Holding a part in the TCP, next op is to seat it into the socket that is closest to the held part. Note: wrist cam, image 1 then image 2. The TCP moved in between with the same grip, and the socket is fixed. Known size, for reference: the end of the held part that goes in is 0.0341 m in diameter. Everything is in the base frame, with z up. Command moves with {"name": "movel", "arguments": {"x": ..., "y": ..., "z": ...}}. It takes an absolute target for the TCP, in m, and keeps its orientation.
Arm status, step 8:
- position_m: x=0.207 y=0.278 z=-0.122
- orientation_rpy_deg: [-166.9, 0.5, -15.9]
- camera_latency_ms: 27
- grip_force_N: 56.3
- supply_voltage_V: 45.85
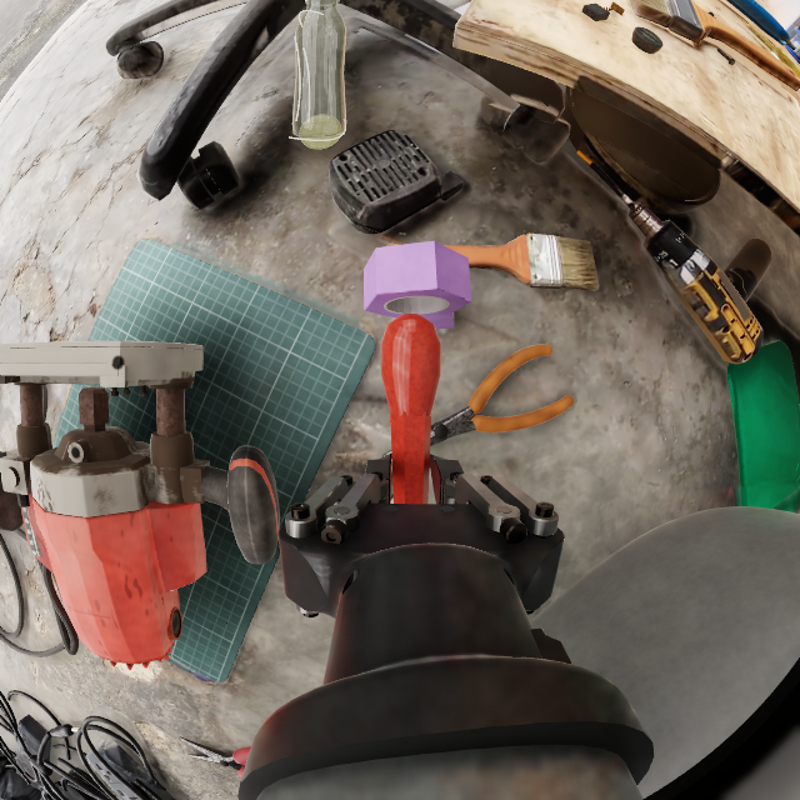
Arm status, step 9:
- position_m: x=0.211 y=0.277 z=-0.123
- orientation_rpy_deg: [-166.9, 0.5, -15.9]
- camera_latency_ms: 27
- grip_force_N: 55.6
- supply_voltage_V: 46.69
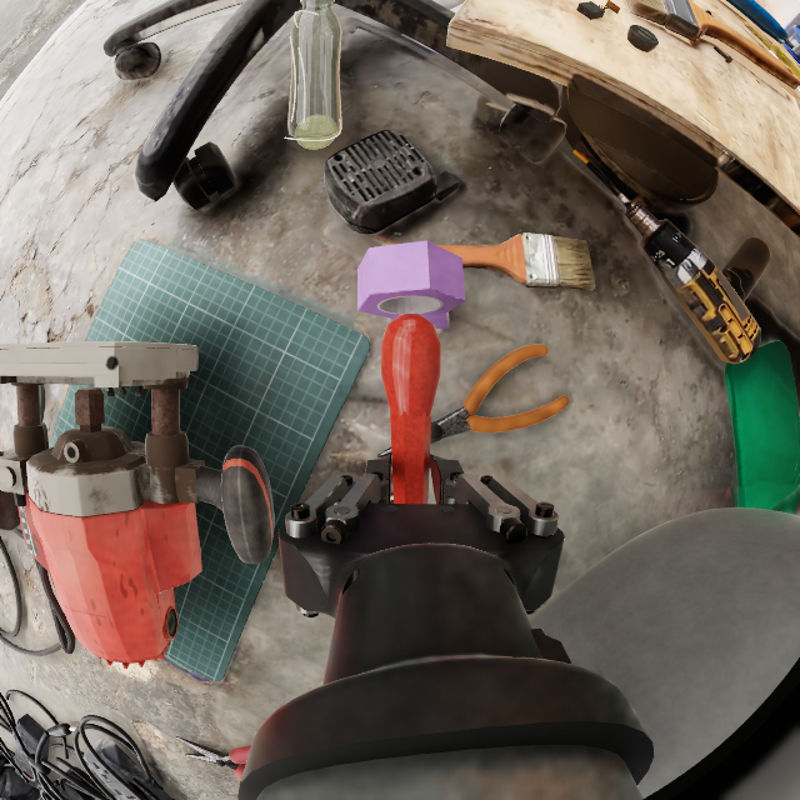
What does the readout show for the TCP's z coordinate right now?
-0.123
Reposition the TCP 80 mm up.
{"name": "movel", "arguments": {"x": 0.211, "y": 0.277, "z": -0.043}}
